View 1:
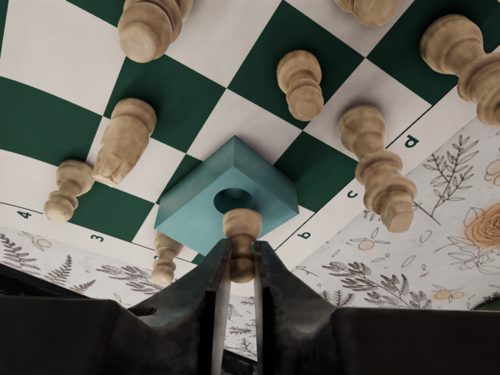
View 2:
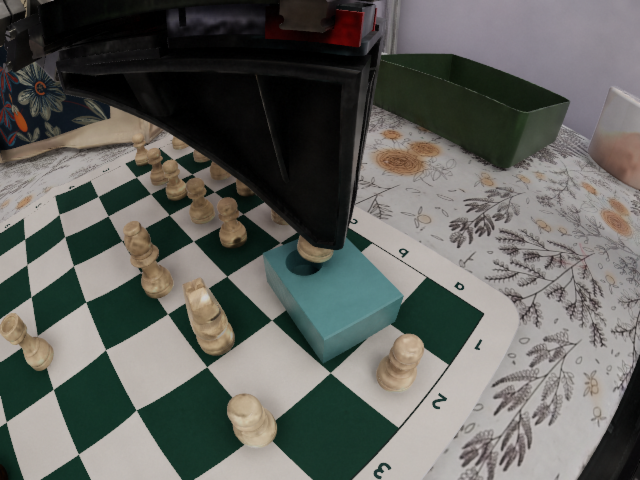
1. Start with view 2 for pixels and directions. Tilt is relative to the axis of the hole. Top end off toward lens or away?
toward

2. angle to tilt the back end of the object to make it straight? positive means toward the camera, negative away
-4°

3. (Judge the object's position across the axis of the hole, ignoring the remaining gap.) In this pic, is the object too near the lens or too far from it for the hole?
Too far

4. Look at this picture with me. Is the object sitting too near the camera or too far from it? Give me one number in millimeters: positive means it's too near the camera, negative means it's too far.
-3 mm

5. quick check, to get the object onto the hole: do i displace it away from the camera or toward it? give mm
toward the camera, 3 mm

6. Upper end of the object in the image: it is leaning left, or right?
right

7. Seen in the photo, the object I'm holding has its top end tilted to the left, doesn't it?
No

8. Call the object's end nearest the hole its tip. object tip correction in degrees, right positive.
9

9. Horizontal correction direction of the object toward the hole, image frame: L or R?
L

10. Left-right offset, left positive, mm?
-5 mm
